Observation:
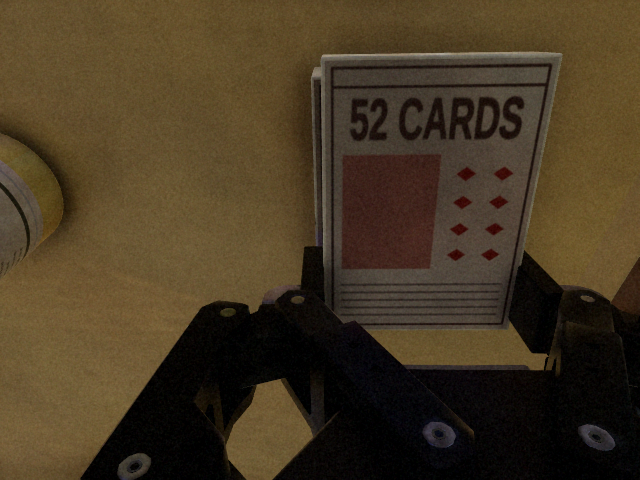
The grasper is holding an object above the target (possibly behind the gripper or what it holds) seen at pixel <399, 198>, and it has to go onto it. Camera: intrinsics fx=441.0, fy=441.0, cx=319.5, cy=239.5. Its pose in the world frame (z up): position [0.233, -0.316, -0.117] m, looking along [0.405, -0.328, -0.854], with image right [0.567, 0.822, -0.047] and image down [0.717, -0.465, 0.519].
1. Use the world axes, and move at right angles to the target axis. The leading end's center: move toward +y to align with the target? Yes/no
No
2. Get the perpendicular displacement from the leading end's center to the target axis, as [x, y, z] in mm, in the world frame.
[4.6, -7.9, 0.0]
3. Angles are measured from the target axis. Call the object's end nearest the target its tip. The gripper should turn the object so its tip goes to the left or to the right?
So the tip goes to the right.
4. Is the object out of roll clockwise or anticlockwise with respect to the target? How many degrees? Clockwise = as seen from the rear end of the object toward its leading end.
0 deg
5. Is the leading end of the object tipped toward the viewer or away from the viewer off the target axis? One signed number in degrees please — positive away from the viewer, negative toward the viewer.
6
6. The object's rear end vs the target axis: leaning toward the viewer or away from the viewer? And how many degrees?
6 deg toward
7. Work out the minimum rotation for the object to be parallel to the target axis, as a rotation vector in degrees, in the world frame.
[5, 5, 0]
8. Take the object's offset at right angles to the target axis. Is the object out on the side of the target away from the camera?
No
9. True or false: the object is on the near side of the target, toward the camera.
True
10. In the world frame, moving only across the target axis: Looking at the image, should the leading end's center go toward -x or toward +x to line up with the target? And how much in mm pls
4.6 mm +x
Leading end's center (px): (416, 193)
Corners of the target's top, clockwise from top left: (309, 75), (510, 72), (468, 293), (316, 291)
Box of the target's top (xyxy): [309, 72, 510, 293]
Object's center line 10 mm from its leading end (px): (422, 203)
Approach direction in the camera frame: [0.05, -0.52, 0.85]
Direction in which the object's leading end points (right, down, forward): [0.01, -0.41, 0.91]
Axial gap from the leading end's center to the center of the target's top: 12.8 mm
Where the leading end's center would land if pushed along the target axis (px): (411, 178)
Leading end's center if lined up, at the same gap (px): (402, 214)
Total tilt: 7 deg
